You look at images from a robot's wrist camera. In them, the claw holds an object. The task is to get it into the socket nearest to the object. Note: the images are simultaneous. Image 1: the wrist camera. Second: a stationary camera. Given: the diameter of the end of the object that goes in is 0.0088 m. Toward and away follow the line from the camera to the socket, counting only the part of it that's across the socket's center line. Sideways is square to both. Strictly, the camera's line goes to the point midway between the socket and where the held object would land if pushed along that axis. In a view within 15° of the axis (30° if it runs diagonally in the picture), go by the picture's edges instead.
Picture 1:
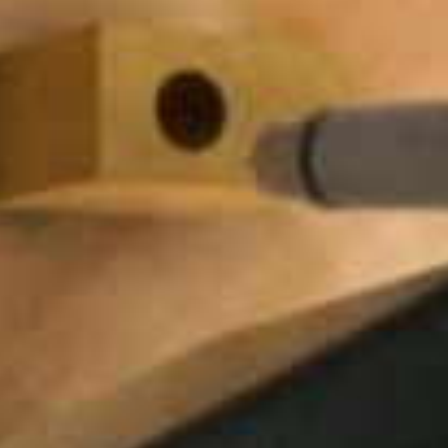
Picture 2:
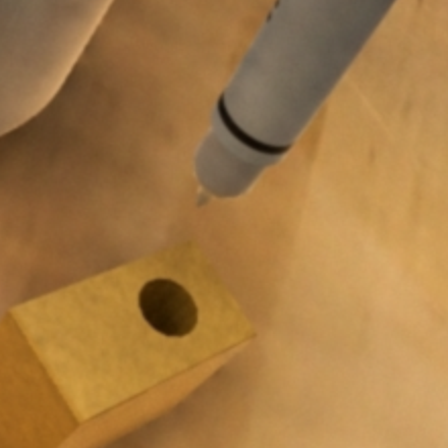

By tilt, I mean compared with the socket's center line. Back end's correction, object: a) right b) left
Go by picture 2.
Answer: a

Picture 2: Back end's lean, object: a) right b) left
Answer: b

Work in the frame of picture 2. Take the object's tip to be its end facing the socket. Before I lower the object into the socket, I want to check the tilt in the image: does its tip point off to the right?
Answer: Yes

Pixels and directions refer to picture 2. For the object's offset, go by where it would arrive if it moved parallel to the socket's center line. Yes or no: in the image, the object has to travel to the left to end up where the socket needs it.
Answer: No

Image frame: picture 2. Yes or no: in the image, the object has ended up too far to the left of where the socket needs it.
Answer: Yes

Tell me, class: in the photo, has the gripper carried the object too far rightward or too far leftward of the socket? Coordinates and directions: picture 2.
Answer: It has carried it too far leftward.

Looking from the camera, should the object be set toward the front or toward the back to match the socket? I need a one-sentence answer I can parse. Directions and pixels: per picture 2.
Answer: It should be set toward the front.

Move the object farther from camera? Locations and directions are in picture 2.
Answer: No
